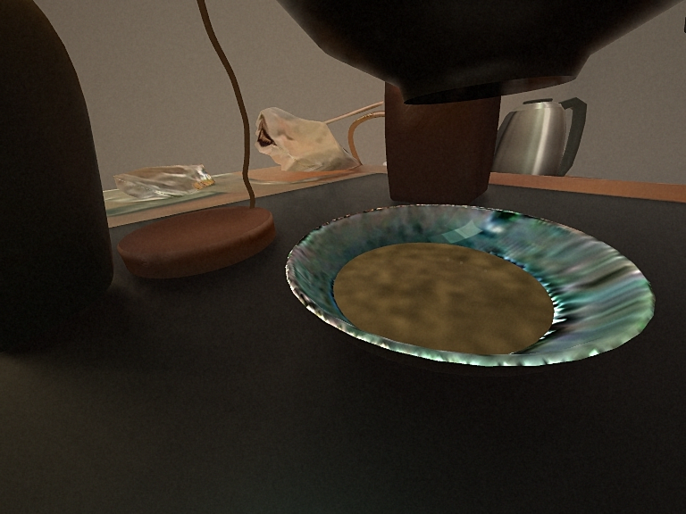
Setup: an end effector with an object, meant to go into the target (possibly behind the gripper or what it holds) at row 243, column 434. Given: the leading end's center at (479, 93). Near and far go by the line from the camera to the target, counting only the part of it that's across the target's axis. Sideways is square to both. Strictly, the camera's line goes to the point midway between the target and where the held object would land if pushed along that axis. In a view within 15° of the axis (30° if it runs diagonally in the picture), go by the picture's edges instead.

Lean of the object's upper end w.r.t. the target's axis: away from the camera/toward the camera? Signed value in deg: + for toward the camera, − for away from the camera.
-1
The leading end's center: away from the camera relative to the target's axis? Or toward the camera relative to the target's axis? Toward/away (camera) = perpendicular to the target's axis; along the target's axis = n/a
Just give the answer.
Toward
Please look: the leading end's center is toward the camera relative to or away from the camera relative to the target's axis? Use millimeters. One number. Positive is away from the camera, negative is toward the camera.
-7.1
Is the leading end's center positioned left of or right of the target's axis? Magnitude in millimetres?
Right, 6.4 mm
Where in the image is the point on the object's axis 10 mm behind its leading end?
(486, 28)
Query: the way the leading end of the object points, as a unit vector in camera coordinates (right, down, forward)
[0.09, 0.90, 0.42]
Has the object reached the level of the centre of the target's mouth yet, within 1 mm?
No
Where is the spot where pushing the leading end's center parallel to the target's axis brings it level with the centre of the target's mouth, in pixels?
(457, 256)
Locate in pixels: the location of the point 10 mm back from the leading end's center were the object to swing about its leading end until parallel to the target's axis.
(487, 27)
